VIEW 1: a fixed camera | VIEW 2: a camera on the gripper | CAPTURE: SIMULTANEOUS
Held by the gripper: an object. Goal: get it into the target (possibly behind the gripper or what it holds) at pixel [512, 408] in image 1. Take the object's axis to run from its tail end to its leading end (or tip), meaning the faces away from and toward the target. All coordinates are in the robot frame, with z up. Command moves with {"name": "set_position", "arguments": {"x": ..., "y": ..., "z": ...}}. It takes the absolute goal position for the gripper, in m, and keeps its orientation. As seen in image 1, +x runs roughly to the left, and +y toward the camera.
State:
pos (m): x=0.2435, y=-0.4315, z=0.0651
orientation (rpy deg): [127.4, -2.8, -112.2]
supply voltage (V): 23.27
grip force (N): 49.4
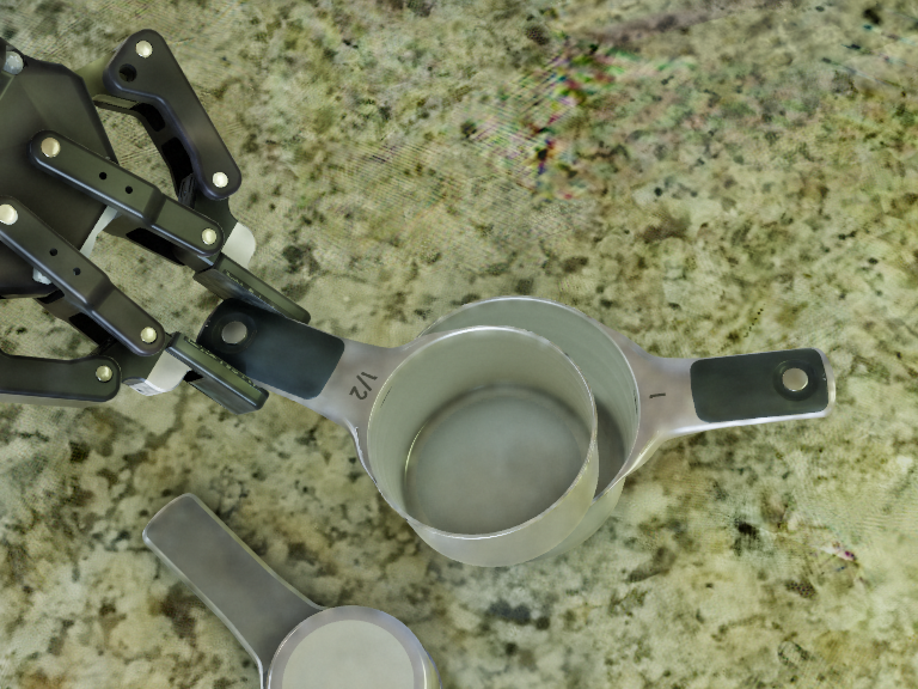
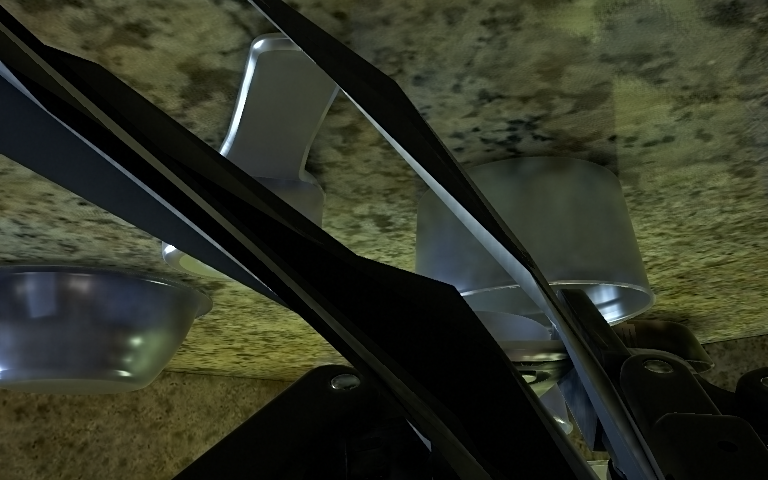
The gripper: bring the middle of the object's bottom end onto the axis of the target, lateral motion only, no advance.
{"name": "set_position", "arguments": {"x": 0.2408, "y": -0.4578, "z": 0.0651}}
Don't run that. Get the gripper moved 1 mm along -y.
{"name": "set_position", "arguments": {"x": 0.2435, "y": -0.4325, "z": 0.0651}}
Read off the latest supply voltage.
23.27 V
